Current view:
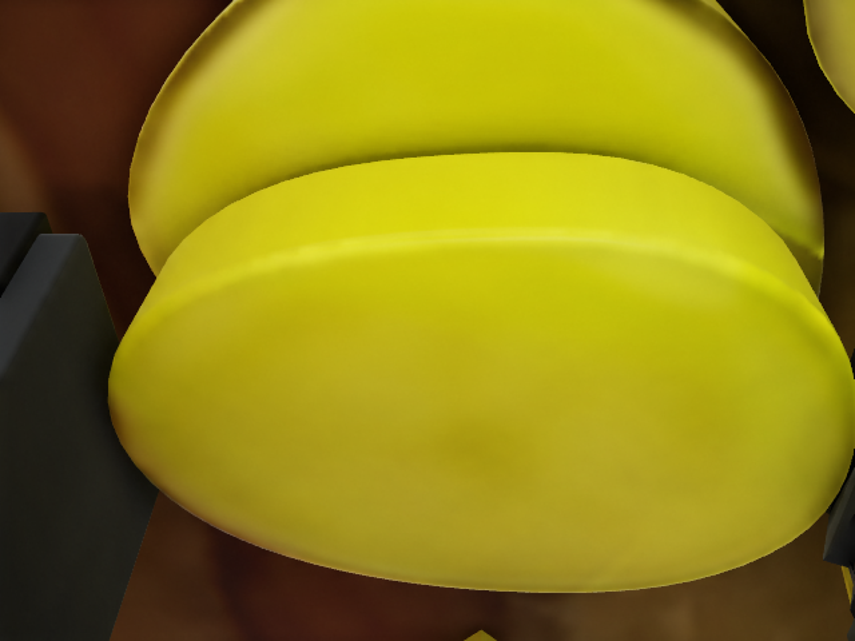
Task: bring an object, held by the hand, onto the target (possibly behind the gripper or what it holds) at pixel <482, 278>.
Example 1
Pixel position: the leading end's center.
(482, 350)

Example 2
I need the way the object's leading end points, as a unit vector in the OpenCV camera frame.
[0.04, -0.71, 0.70]

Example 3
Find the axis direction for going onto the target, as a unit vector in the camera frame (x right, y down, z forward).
[0.05, -0.66, 0.75]

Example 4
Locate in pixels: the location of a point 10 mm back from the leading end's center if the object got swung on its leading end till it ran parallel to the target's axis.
(481, 439)

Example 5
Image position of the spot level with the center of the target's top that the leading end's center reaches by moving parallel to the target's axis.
(482, 326)

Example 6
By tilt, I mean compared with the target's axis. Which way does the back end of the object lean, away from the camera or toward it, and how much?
Away from the camera, 4.3 degrees.

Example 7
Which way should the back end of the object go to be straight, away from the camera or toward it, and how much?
Toward the camera, 4.3 degrees.

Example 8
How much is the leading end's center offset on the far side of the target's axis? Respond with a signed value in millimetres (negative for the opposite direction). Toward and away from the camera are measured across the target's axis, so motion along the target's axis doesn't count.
5

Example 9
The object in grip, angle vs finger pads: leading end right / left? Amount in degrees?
0.4° left

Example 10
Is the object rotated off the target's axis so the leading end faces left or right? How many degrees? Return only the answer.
0.5° left
